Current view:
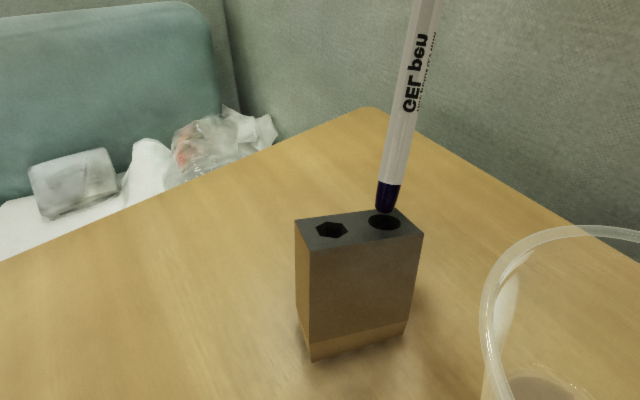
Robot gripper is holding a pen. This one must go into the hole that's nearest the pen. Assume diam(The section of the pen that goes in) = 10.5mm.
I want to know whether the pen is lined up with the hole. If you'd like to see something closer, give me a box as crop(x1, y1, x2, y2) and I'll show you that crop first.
crop(300, 110, 450, 260)
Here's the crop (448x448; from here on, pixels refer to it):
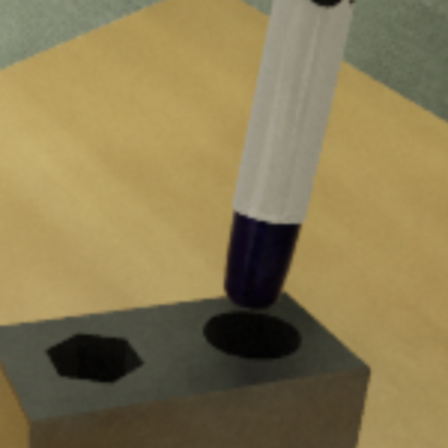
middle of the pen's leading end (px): [248, 305]
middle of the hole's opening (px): [251, 334]
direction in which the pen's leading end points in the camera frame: [-0.14, 0.93, 0.34]
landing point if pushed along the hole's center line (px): [246, 320]
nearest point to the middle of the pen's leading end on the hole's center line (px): [253, 320]
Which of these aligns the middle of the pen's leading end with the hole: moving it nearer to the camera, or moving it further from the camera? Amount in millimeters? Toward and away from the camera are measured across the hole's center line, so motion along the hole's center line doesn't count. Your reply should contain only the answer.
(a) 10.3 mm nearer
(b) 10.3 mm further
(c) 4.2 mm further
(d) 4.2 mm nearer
d
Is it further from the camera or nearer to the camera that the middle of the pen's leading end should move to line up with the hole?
nearer
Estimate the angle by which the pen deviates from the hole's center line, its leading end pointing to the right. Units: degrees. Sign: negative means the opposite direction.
-5
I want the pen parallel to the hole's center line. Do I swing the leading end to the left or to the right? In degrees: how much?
5 deg right
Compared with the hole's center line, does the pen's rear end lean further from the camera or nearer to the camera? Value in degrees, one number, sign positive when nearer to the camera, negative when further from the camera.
-7
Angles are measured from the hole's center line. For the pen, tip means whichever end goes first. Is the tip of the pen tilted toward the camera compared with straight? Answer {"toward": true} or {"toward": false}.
{"toward": true}
